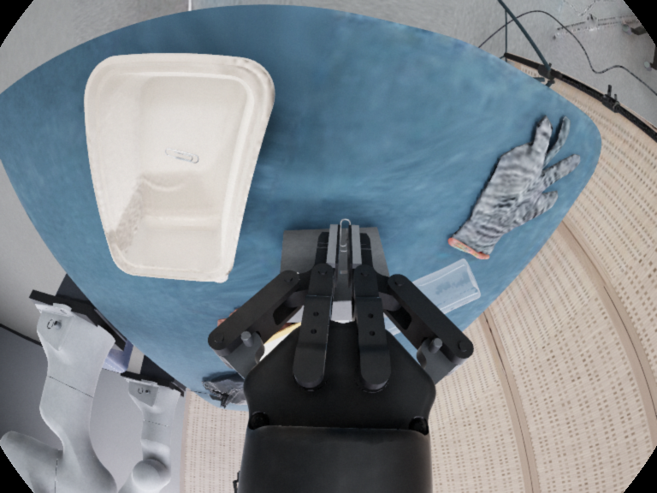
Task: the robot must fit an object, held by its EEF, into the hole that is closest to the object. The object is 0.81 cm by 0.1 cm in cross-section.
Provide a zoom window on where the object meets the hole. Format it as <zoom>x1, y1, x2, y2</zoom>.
<zoom>290, 200, 390, 300</zoom>
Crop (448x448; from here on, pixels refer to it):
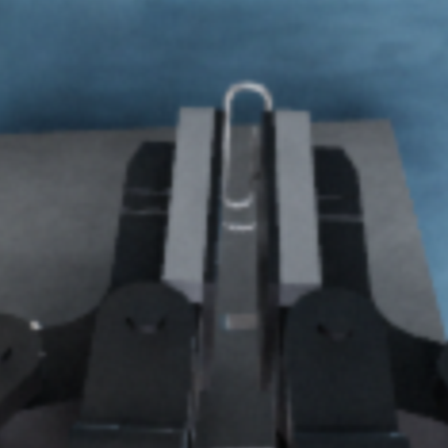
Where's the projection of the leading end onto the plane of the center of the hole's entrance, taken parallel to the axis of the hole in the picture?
(232, 328)
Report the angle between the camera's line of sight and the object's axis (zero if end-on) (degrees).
45°
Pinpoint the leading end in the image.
(237, 229)
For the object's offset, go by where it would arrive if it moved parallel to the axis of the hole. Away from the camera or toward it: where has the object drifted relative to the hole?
Toward it
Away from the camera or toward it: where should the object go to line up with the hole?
Away from it
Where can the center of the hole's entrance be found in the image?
(255, 320)
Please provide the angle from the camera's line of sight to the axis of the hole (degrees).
38°
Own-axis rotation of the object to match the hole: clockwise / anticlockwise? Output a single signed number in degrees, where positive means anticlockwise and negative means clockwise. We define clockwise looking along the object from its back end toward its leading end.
7
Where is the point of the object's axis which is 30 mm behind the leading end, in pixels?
(246, 82)
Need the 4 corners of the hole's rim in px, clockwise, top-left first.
(225, 314), (282, 312), (285, 327), (226, 329)
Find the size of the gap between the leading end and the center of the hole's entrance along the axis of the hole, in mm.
26.2 mm
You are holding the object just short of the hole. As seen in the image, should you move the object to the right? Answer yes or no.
Yes
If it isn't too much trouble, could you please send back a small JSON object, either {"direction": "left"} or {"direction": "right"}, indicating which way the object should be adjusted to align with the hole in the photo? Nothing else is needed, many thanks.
{"direction": "right"}
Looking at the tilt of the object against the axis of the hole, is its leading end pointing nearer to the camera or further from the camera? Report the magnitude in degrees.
Nearer, 3°
